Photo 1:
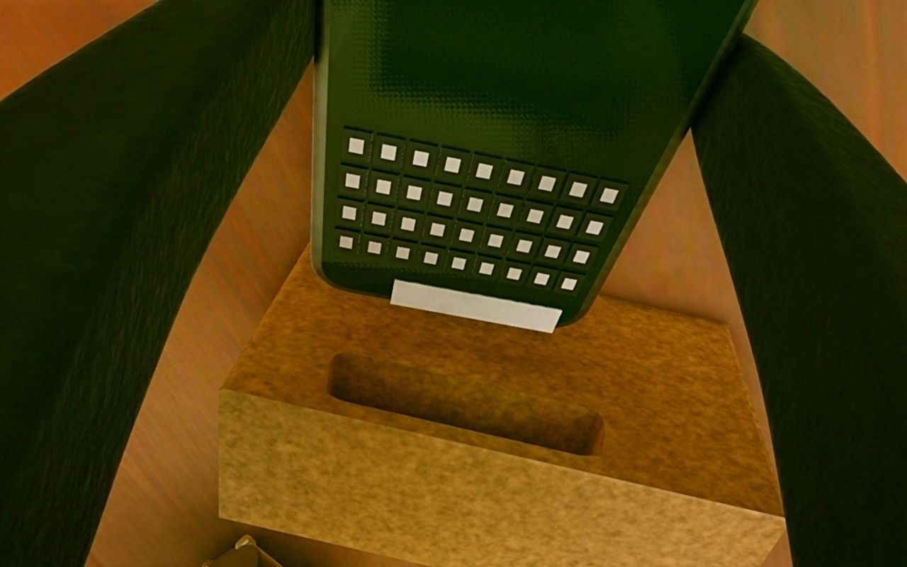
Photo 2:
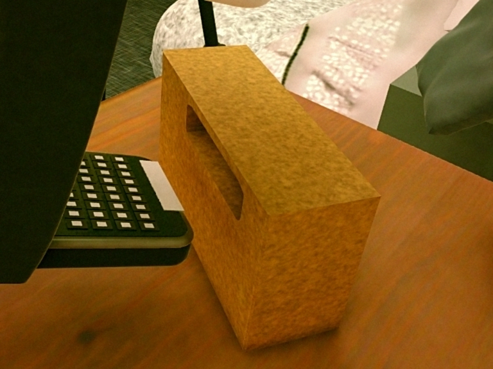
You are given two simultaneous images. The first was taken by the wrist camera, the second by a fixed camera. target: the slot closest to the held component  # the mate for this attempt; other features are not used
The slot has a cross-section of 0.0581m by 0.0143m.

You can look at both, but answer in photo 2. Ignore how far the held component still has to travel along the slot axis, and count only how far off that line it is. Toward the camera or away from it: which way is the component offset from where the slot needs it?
Away
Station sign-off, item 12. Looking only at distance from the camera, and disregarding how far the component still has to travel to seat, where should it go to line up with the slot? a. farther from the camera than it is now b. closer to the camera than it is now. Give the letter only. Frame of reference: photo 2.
b
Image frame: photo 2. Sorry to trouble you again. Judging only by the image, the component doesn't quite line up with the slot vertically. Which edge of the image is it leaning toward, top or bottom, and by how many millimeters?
Bottom, 15 mm
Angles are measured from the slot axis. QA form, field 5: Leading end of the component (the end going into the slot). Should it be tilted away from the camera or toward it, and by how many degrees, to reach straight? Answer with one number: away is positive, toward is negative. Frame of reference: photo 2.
-7°
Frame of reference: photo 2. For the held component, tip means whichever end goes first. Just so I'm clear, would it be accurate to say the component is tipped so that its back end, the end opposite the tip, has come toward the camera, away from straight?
Yes
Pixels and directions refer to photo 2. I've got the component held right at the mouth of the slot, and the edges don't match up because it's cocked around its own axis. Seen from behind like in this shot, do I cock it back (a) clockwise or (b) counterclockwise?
a
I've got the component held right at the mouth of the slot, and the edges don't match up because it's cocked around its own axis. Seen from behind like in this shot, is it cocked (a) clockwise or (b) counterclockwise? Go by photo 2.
b
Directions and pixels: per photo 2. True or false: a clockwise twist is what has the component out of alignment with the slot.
False
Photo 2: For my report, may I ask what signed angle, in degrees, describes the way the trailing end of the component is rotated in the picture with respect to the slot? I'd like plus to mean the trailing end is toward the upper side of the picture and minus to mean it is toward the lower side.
+10°
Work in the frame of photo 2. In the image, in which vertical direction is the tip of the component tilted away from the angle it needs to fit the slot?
Down
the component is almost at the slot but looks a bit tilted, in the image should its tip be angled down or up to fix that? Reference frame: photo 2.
its tip should be angled up.
